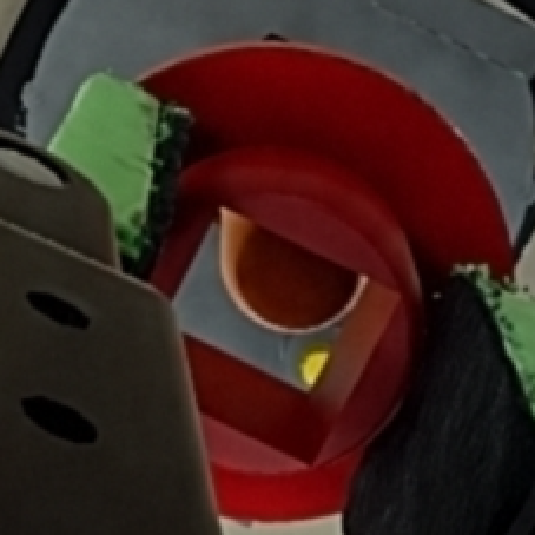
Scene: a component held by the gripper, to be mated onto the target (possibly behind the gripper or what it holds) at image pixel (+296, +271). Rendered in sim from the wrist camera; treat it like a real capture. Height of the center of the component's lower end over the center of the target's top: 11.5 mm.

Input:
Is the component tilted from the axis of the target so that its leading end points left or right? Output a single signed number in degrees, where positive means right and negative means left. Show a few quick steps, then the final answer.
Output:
Leading end at [267, 275]
10 mm back along its center line: [267, 312]
If it were straight, that would be at [270, 310]
The difference has a component of 3.9 px left
At about 12.85 px/mm, that's 3.9 / 12.85 = 0.3 mm
Its rear end leans asin(0.3 / 10) = 2° that way, so its leading end points right
So: 2
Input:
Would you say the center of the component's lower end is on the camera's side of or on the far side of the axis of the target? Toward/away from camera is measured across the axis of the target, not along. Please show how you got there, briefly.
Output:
Leading end at [267, 275], target at [296, 271]
Gap along the axis ≈ 11.5 mm
Pushed straight on, it lands at [265, 241]
Its miss has a component of 33.7 px towards the camera
Scale that way ≈ 10.78 px/mm
Offset = 33.7 / 10.78 = 3.1 mm
So: Camera's side
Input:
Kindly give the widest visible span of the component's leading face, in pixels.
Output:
478 px
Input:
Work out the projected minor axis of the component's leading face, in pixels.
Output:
460 px
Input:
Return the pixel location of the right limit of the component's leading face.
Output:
[508, 252]
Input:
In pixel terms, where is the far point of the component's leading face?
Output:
[294, 502]
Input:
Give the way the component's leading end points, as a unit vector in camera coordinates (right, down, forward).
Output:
[0.06, -0.12, 0.99]
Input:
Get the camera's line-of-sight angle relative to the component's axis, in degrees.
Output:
17 degrees
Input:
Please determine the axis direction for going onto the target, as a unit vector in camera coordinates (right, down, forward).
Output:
[0.03, -0.11, 0.99]
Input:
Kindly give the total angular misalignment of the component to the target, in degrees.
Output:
2 degrees
